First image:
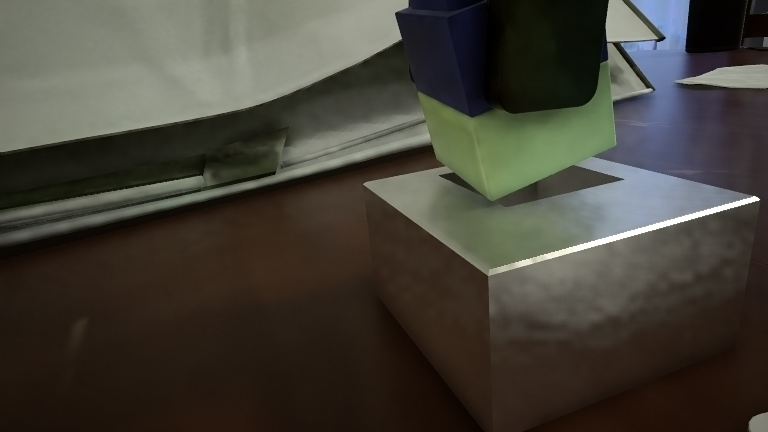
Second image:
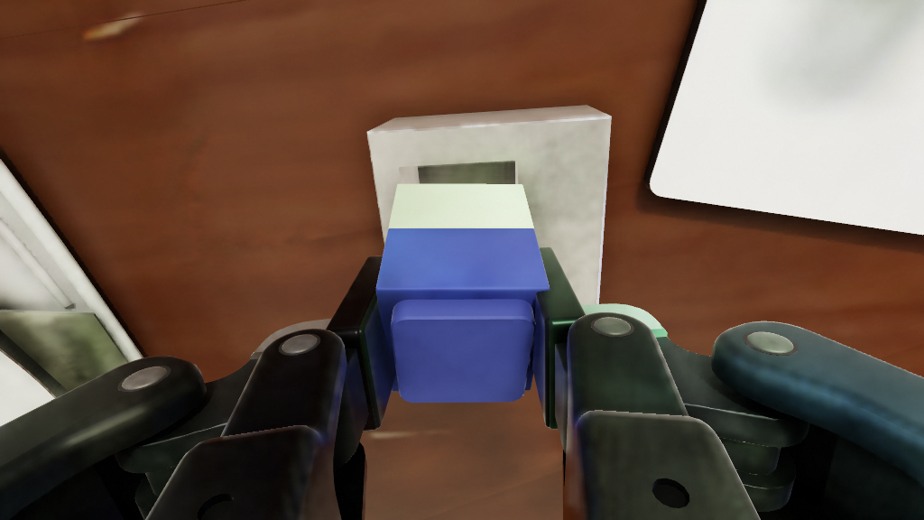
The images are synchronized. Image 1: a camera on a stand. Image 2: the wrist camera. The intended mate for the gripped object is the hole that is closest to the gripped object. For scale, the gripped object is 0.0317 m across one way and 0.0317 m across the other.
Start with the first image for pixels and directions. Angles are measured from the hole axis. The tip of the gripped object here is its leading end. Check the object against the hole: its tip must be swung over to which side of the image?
Left
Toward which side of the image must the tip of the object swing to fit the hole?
Left
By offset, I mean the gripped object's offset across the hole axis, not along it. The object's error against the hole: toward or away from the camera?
Toward
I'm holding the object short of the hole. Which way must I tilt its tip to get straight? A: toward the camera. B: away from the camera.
A
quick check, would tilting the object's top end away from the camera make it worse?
no
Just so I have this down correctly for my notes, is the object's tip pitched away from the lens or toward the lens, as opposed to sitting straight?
Away
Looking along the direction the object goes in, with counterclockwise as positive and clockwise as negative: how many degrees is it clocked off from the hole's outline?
-5°
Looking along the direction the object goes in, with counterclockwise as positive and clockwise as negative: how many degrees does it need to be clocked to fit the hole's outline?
5°
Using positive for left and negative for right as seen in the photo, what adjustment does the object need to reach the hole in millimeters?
-1.6 mm
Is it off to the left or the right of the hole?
left
